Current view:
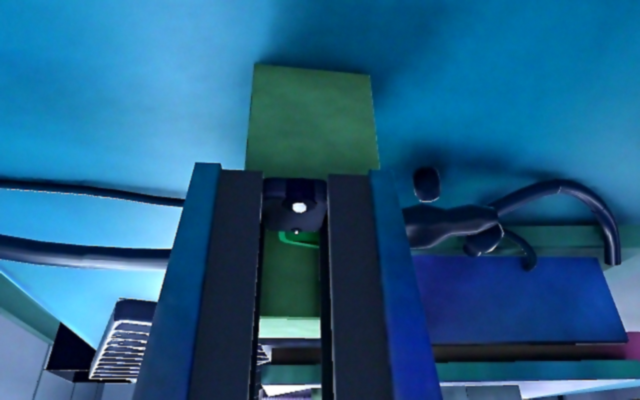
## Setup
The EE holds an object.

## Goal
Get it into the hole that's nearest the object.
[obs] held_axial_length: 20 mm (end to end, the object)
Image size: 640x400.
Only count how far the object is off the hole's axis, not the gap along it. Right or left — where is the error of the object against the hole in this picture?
Left
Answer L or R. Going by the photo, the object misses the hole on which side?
L
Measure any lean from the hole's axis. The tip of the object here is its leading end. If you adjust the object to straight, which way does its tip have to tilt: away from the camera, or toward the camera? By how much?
Toward the camera, 5.4 degrees
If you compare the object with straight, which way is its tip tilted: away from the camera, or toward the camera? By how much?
Away from the camera, 5.4 degrees
